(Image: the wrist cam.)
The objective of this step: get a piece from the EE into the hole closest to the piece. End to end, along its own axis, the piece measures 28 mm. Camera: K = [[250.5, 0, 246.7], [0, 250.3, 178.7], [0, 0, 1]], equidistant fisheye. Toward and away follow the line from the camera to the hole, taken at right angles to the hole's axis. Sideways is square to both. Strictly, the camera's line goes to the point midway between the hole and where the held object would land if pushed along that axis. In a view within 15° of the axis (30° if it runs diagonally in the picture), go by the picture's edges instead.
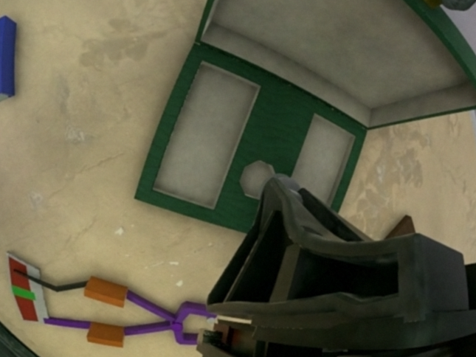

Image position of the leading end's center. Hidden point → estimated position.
(277, 192)
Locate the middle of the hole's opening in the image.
(259, 180)
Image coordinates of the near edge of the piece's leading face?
(260, 183)
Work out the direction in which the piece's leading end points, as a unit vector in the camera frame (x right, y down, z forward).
[-0.20, -0.22, 0.96]
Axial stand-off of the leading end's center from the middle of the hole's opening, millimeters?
31 mm
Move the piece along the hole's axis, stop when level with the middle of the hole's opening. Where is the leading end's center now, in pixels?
(262, 184)
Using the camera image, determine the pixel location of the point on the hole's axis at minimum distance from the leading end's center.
(273, 188)
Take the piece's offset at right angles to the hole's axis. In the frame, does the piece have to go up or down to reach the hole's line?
It has to go up in the frame.
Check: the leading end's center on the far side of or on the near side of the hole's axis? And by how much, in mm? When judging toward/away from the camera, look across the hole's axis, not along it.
Far side, 4 mm
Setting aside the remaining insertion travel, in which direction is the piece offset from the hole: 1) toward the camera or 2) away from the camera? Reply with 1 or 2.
2
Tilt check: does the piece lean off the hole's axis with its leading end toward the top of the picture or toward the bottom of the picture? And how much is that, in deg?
Up, 5°
